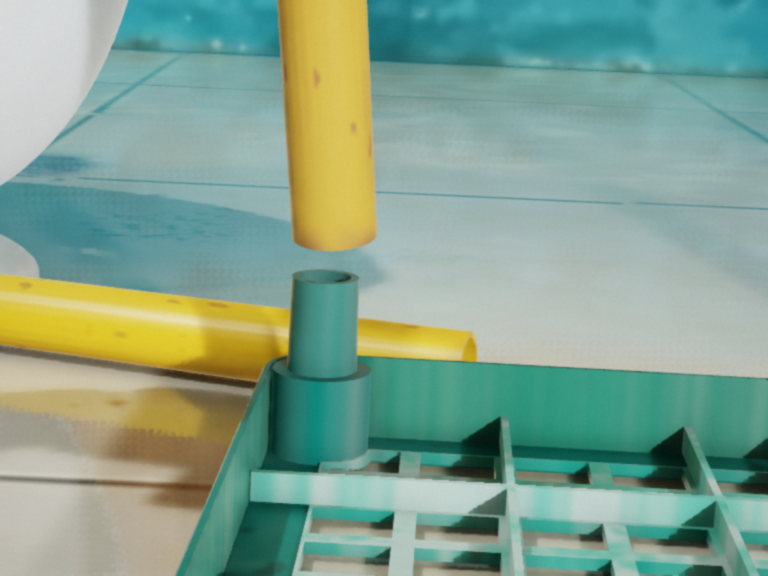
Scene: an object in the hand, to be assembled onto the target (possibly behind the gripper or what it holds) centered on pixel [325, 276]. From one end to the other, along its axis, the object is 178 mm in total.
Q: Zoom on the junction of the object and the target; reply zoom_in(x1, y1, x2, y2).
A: zoom_in(190, 0, 620, 430)
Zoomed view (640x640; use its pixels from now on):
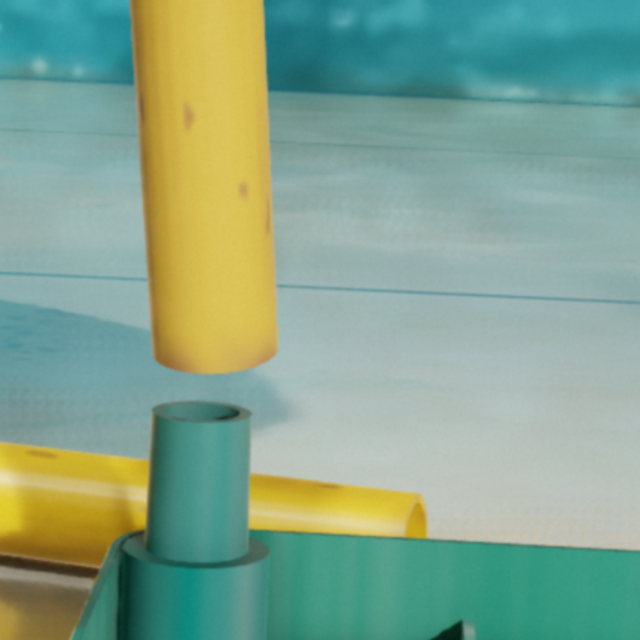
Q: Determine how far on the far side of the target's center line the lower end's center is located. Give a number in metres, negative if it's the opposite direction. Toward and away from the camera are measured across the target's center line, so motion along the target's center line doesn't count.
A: -0.0004
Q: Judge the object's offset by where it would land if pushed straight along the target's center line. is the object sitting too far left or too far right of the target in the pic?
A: too far right
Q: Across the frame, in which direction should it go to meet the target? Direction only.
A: left
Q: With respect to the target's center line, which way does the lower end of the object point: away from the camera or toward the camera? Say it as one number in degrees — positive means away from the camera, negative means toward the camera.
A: 11
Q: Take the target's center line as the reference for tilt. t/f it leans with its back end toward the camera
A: true
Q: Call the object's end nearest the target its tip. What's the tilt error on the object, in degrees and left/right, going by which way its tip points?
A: 5° right
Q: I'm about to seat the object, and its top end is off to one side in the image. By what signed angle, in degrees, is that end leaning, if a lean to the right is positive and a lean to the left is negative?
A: -5°
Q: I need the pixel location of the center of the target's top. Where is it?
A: (201, 411)
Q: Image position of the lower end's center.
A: (215, 349)
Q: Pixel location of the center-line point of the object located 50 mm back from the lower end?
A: (198, 32)
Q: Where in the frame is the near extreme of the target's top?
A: (200, 422)
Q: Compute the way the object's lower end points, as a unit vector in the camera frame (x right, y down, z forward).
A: [0.04, 0.92, 0.40]
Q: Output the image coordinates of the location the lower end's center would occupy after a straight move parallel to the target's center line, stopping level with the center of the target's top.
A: (213, 412)
